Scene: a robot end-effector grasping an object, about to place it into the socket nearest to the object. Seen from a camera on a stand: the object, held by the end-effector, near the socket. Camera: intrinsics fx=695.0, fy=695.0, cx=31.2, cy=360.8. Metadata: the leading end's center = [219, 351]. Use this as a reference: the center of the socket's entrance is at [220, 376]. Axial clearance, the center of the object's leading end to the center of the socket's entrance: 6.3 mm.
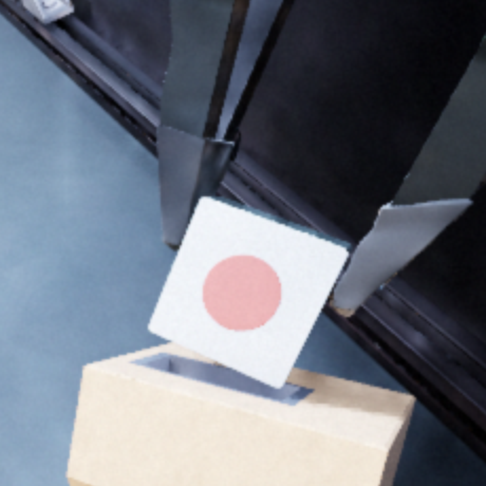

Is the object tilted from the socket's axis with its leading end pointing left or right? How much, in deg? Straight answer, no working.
12 deg left
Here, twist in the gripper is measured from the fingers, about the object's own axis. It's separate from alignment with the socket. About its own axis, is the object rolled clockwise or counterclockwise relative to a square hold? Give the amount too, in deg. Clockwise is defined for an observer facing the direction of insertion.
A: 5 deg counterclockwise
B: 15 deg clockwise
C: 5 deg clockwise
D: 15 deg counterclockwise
A
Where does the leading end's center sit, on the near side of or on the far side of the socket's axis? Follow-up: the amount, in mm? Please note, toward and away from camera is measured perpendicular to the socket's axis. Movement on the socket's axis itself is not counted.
Can't tell exactly from this view: somewhere between 2 mm to the near side and 9 mm to the far side. I'd look again from closer, or from another side.
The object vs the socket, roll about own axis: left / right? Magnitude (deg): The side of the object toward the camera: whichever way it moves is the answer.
8 deg right
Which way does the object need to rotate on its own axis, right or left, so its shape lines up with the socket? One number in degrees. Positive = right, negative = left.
-8
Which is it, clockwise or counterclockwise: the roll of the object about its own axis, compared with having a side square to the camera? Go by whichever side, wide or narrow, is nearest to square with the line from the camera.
clockwise
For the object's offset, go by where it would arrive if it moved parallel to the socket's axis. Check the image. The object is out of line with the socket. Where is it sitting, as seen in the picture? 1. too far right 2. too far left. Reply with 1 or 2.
2
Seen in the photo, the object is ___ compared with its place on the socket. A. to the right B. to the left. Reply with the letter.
B
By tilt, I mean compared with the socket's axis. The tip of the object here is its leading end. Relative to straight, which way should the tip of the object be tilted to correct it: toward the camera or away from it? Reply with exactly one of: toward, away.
toward
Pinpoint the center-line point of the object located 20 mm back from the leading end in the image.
[251, 280]
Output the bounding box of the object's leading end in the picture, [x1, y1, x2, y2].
[146, 318, 290, 390]
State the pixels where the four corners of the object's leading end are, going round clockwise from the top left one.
[146, 330], [167, 318], [290, 372], [280, 390]
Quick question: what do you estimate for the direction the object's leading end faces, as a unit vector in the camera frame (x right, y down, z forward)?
[-0.30, 0.88, 0.36]
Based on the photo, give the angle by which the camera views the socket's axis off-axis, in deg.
78
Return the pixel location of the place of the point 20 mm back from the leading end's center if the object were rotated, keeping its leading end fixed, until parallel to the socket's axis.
[235, 275]
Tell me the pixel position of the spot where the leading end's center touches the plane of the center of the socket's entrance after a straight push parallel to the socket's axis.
[214, 374]
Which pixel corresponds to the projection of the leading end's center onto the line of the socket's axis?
[225, 352]
